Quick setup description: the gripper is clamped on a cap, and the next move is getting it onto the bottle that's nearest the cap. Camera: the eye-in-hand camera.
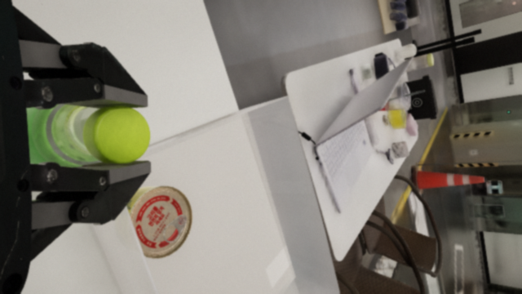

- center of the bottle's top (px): [106, 125]
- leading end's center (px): [113, 135]
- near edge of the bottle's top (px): [82, 131]
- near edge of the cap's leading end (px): [84, 144]
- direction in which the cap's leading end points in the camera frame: [-0.79, -0.01, 0.62]
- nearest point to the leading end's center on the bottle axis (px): [115, 121]
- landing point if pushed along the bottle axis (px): [103, 137]
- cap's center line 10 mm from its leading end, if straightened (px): [122, 133]

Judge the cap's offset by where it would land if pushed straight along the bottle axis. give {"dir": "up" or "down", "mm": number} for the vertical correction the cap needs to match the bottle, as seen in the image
{"dir": "up", "mm": 6.4}

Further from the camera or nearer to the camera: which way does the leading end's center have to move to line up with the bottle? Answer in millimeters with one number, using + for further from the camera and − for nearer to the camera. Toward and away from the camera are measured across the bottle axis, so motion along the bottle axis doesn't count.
3.6

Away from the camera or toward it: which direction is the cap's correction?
Away from the camera.

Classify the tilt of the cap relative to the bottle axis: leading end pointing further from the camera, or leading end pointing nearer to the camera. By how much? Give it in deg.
1° nearer

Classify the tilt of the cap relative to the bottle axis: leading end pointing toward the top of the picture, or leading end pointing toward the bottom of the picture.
up
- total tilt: 6°
